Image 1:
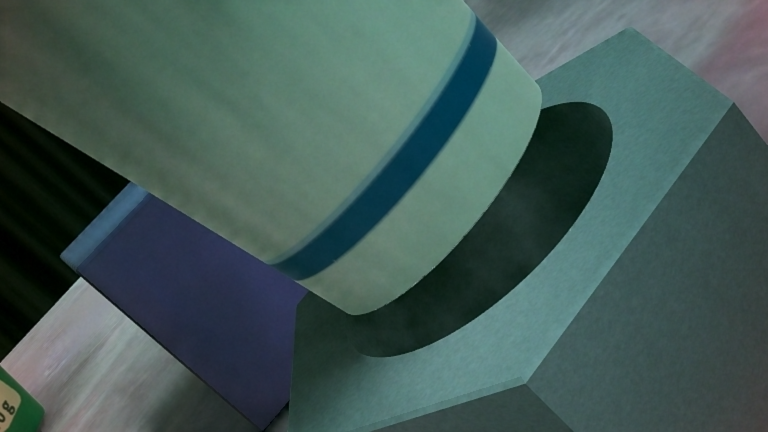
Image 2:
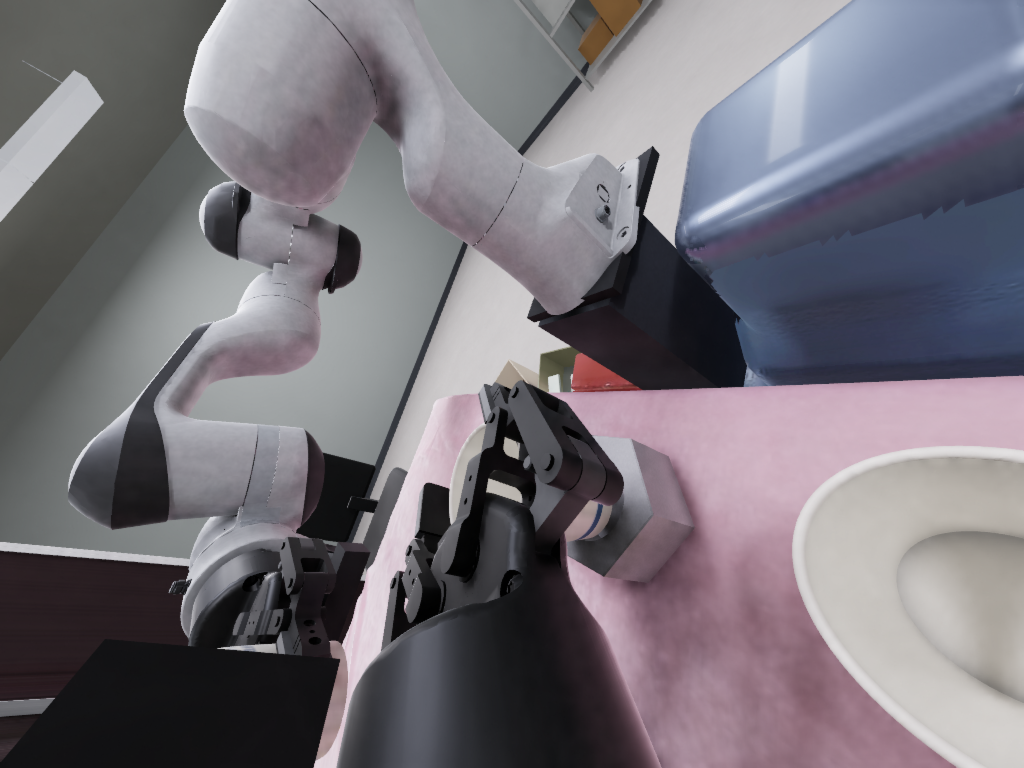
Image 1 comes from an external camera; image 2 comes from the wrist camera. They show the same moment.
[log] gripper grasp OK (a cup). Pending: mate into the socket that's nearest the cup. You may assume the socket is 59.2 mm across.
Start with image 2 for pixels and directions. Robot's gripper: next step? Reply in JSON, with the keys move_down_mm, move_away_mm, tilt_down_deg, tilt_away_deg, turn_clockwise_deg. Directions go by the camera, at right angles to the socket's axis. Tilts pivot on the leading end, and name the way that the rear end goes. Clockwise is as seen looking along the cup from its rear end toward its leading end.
{"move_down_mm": -3.5, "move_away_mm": -0.3, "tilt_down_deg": -6, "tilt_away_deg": 5, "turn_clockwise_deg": 0}
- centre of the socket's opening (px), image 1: [470, 222]
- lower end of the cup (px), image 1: [436, 195]
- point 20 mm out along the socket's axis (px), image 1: [393, 142]
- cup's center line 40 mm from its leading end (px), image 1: [257, 46]
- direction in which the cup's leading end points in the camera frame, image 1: [0.75, 0.61, 0.25]
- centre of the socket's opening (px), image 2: [589, 494]
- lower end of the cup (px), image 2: [581, 497]
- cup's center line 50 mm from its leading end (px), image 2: [527, 490]
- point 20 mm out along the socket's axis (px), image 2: [568, 488]
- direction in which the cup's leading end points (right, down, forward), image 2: [0.78, 0.29, 0.56]
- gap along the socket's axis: 0.0067 m
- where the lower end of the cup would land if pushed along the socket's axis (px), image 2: [587, 499]
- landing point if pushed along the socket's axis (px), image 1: [461, 221]
